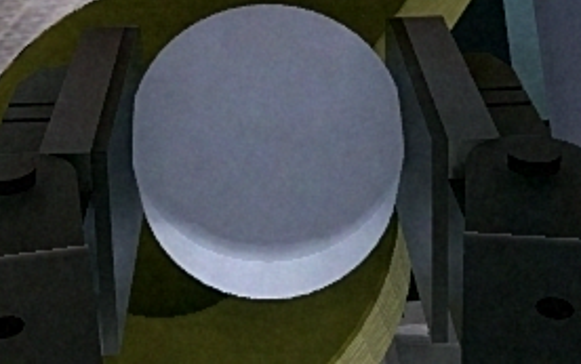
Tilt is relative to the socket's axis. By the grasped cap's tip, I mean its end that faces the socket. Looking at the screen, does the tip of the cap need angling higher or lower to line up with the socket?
Higher
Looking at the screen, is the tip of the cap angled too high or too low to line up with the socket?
Too low
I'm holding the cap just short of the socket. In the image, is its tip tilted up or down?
Down
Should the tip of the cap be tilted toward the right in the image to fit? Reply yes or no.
yes
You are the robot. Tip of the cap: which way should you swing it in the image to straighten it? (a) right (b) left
a
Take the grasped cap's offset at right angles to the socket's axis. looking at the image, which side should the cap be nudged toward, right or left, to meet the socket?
left
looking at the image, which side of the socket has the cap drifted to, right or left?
right
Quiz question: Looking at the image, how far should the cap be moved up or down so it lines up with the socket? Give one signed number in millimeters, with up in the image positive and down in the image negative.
+1.9 mm
